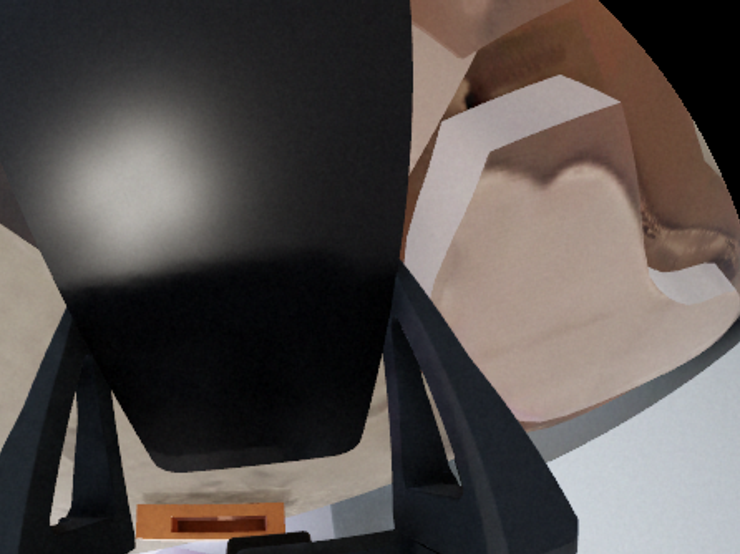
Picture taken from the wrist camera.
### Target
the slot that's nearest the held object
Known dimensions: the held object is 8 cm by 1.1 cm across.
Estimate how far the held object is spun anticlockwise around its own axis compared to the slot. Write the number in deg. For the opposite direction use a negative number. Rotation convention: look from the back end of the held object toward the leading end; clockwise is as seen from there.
2.7
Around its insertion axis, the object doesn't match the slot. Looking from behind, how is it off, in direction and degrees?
Counter-clockwise by 2.7°
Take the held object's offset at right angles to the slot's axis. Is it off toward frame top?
Yes
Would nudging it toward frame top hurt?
Yes
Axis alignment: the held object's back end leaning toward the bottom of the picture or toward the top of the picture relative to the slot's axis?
up
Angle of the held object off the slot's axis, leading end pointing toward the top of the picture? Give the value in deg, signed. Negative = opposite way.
-15.3
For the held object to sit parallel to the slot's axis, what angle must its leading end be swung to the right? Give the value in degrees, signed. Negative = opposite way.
-5.1
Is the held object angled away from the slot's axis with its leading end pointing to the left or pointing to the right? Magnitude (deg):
right, 5.1°
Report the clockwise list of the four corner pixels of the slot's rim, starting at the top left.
(171, 516), (266, 515), (267, 531), (171, 532)
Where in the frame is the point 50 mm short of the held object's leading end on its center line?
(245, 368)
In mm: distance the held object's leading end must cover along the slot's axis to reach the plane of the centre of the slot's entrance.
Hard to tell when looking along the axis: roughly 157 to 192 mm. A side view would help.
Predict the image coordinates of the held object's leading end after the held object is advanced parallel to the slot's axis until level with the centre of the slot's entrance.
(252, 508)
